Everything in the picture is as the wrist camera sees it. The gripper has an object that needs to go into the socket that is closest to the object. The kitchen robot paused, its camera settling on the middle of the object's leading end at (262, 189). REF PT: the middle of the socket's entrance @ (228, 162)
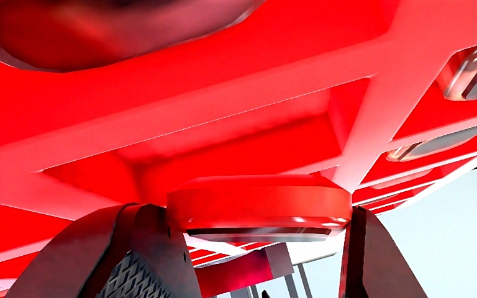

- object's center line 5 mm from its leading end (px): (262, 215)
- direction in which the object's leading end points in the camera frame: [0.00, -0.97, 0.23]
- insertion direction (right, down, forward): [-0.26, -0.93, 0.26]
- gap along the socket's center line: 7 mm
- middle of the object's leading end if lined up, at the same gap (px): (237, 195)
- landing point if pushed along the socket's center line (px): (252, 156)
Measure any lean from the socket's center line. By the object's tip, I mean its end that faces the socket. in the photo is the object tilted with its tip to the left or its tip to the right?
right
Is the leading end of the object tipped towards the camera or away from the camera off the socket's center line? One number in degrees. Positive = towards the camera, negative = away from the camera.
1
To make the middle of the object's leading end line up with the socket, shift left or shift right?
left
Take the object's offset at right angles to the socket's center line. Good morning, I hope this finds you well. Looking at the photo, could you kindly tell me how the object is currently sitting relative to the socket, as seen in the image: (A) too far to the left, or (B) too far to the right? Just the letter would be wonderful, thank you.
B
